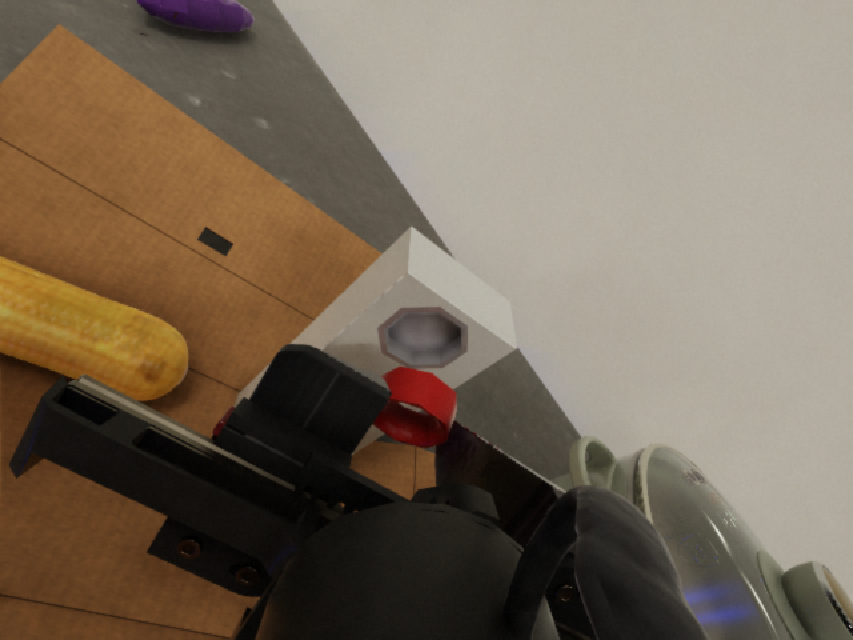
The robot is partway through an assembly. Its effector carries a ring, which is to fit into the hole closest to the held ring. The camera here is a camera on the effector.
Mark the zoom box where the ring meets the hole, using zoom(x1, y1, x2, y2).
zoom(300, 250, 510, 460)
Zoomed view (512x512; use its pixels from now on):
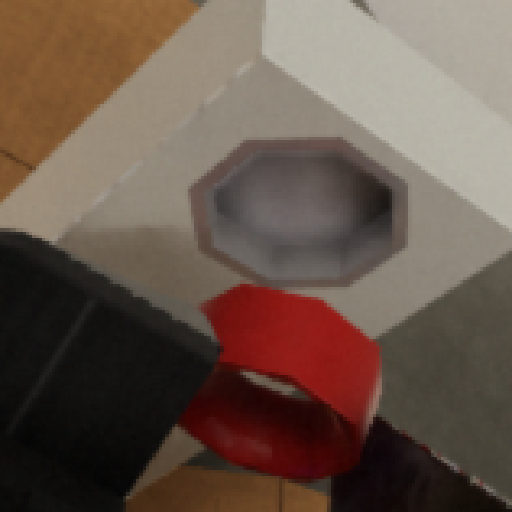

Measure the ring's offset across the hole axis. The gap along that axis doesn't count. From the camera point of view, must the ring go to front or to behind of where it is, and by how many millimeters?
To front, 2.4 mm

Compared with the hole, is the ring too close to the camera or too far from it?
Too far

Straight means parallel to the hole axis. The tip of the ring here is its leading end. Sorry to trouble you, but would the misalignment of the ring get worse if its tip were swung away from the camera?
No

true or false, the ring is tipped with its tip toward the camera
true

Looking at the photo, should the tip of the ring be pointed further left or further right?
It should be pointed further left.

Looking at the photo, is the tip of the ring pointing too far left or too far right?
It's pointing too far right.

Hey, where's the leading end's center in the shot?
[289, 348]

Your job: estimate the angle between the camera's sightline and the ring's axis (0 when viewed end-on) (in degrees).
58°

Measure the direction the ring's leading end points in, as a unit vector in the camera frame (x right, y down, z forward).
[0.29, -0.70, 0.65]

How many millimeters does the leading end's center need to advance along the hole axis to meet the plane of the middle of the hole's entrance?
27.8 mm

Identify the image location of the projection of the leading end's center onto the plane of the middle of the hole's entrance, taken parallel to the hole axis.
[293, 227]
